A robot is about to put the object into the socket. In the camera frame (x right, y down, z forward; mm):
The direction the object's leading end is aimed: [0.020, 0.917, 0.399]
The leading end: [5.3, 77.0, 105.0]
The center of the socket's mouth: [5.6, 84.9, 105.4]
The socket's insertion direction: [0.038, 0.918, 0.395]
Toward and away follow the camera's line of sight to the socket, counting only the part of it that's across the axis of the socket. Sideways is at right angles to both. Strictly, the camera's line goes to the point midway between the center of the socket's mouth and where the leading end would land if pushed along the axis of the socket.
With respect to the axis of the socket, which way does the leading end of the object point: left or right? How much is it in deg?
1° left
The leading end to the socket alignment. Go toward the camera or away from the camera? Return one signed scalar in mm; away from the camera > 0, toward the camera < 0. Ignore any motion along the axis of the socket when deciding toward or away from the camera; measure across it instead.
-3
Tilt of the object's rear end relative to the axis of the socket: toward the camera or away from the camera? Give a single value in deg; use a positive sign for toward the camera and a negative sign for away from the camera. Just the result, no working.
0
